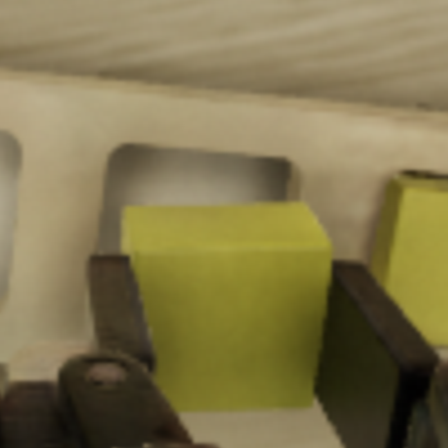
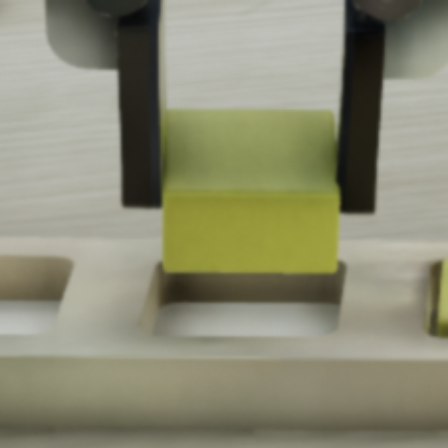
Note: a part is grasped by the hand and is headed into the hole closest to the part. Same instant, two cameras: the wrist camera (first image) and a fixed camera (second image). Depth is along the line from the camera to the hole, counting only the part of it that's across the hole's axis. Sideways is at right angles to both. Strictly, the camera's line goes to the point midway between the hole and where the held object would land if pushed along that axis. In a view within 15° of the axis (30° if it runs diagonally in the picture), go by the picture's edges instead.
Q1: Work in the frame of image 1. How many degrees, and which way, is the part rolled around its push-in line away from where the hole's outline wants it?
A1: 5.9° counterclockwise.
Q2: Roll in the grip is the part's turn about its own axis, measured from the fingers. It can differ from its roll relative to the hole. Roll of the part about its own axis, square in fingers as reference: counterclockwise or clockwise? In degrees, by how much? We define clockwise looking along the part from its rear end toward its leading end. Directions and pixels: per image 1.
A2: counterclockwise, 2.3°
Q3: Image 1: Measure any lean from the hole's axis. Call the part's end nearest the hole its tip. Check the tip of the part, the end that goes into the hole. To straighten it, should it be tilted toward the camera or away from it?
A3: Away from it
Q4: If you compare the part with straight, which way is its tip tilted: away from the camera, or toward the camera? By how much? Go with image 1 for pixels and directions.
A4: Toward the camera, 9.1 degrees
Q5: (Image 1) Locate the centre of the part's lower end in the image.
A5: [209, 283]
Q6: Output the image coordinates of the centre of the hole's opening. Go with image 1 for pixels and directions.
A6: [193, 246]
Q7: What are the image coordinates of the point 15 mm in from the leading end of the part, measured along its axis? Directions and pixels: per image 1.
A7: [226, 328]
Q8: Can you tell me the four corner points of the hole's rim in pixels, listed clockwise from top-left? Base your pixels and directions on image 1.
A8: [108, 140], [305, 160], [273, 345], [86, 327]
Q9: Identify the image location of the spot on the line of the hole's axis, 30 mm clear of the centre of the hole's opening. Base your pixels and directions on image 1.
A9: [217, 303]
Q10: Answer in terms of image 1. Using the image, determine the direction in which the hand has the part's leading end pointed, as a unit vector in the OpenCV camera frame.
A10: [-0.03, -0.42, 0.91]
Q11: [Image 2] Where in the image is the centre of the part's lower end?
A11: [248, 230]
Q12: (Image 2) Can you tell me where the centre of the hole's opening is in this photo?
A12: [244, 295]
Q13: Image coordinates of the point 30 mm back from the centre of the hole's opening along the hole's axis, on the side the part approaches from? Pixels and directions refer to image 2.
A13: [239, 139]
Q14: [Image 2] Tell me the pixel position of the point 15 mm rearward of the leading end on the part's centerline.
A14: [250, 157]
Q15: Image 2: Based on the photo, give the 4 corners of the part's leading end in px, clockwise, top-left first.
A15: [163, 186], [331, 187], [337, 276], [162, 274]
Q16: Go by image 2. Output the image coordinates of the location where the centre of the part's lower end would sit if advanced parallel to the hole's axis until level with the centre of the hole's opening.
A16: [250, 300]
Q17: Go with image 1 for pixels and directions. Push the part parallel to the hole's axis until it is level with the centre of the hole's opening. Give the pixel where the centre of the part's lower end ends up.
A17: [199, 258]
